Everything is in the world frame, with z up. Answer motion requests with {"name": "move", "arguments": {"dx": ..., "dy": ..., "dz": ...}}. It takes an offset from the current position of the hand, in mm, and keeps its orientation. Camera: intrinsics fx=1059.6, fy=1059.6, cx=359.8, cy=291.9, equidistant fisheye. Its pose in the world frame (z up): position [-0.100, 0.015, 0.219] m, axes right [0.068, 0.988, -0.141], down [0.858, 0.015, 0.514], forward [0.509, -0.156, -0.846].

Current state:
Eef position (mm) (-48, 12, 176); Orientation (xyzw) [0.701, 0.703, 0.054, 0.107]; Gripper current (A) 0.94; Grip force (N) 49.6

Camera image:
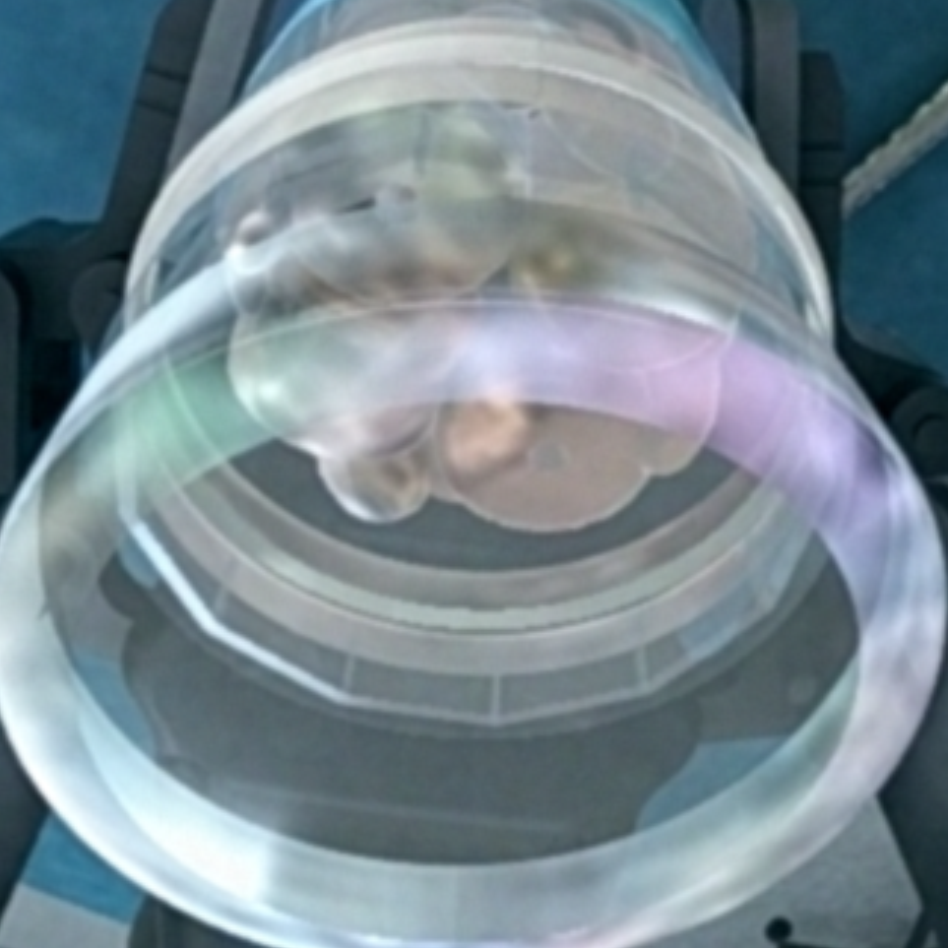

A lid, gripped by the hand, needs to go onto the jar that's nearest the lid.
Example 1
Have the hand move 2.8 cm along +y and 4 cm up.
{"name": "move", "arguments": {"dx": 0, "dy": 28, "dz": 40}}

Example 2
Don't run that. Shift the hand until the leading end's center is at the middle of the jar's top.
{"name": "move", "arguments": {"dx": -3, "dy": 0, "dz": -7}}
